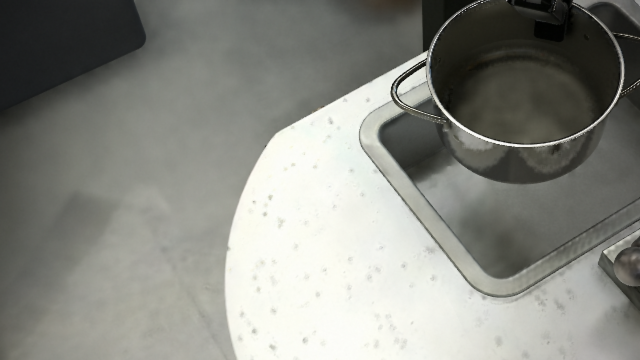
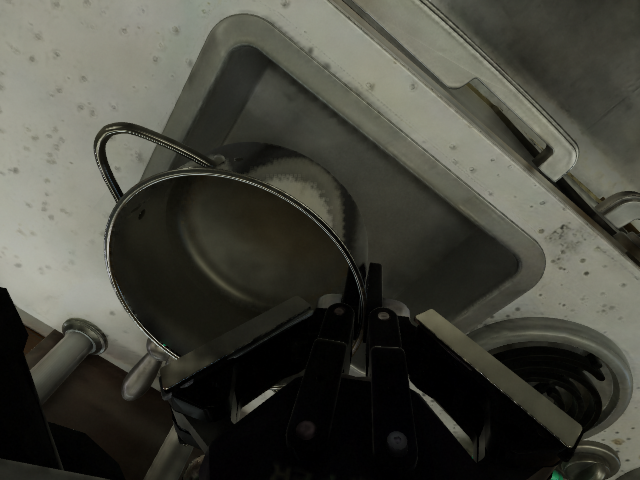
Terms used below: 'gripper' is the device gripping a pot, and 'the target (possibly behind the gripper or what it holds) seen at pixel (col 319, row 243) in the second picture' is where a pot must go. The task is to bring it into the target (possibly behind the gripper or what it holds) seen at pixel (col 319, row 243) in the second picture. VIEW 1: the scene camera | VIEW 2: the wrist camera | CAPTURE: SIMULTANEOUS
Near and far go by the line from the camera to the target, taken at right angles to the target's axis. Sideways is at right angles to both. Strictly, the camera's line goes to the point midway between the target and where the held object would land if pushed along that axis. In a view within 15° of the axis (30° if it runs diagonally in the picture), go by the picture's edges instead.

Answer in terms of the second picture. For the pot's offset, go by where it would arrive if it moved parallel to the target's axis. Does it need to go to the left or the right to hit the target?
right

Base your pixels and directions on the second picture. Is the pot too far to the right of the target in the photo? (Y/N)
N

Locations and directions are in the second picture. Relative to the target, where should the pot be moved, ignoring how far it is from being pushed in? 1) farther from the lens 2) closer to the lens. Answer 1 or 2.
1
